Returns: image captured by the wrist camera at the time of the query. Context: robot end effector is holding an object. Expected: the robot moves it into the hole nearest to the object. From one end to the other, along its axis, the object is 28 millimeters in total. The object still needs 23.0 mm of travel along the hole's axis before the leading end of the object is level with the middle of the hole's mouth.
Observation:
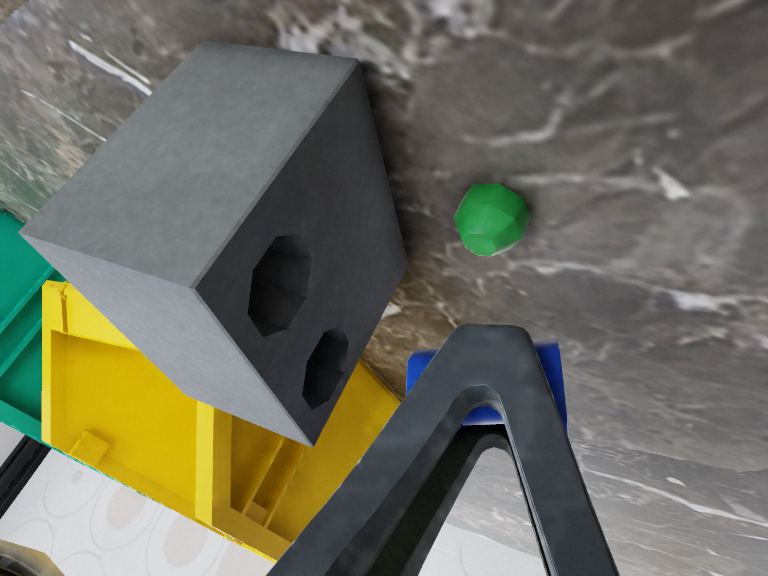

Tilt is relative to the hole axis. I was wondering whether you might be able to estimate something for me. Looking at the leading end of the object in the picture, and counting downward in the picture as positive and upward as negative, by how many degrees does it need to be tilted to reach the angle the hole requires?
-22°

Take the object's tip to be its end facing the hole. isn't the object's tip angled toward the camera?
yes

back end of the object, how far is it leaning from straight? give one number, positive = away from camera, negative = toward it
+3°

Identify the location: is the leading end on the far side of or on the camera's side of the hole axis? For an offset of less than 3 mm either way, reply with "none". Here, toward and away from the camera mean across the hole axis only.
camera's side
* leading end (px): (415, 396)
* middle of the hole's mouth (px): (326, 367)
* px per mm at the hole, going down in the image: 4.6
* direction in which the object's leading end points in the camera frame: [-0.96, 0.10, 0.25]
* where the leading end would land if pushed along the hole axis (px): (317, 362)
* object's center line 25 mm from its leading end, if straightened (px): (541, 440)
